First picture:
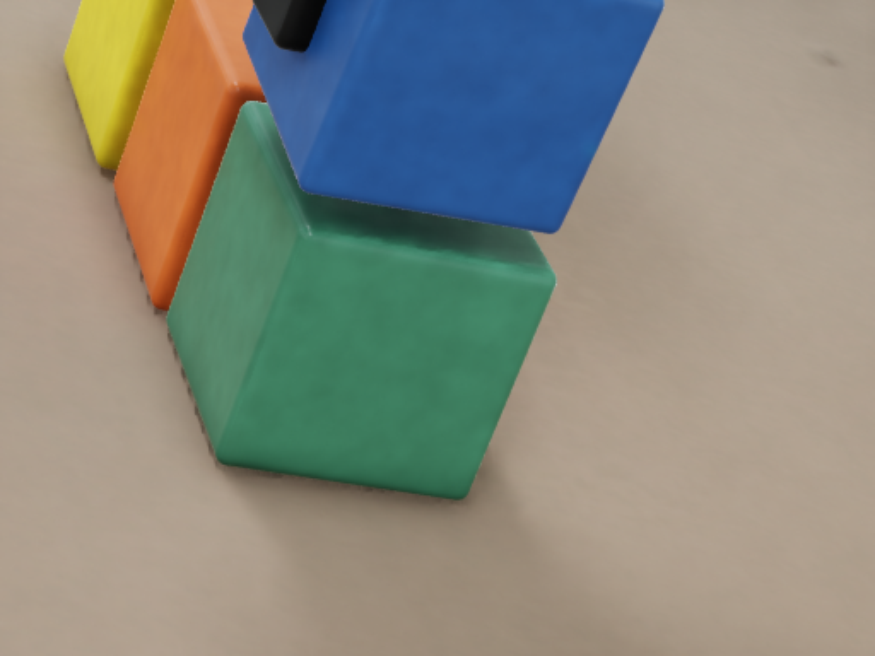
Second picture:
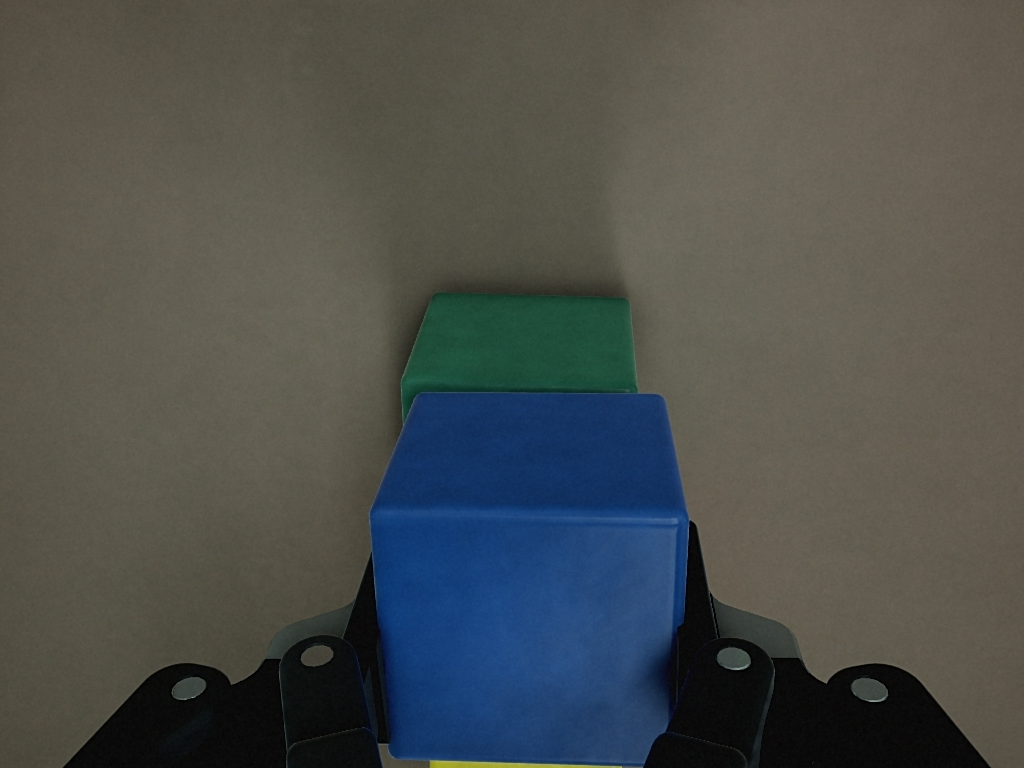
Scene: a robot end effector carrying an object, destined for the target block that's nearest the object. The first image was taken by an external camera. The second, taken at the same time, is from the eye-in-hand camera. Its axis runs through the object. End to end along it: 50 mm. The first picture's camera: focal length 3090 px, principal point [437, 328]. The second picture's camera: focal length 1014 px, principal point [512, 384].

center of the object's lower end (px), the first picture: [395, 137]
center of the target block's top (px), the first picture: [399, 184]
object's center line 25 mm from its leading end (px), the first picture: [446, 20]
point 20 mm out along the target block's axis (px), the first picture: [437, 88]
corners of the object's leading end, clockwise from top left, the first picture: [237, 38], [483, 85], [558, 240], [298, 196]
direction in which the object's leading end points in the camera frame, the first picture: [-0.36, 0.78, 0.51]
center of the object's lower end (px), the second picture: [540, 500]
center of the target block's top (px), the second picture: [517, 484]
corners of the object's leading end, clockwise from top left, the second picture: [415, 389], [665, 390], [656, 604], [427, 599]
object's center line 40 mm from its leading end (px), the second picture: [531, 612]
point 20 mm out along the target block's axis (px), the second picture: [511, 539]
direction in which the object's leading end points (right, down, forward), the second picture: [0.06, -0.37, 0.93]
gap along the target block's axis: 10 mm
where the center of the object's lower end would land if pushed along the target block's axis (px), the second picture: [542, 474]
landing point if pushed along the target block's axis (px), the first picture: [376, 187]
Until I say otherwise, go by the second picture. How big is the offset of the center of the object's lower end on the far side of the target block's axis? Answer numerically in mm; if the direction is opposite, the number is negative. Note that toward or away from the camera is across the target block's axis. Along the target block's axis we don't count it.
-3
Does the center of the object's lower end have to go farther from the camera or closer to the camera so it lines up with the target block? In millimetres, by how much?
farther, 3 mm
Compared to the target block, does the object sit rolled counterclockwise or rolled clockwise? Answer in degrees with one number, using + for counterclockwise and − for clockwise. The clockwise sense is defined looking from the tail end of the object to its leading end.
1
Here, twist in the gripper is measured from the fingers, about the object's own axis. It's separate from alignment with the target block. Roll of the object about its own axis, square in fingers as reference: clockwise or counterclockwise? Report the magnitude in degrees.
clockwise, 1 degree
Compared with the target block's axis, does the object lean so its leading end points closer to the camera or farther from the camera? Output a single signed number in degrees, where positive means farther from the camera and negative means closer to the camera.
5
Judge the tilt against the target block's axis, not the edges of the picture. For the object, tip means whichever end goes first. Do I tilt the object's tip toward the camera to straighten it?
Yes.
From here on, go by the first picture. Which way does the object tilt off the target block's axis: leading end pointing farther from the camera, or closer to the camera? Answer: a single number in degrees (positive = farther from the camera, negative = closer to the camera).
5
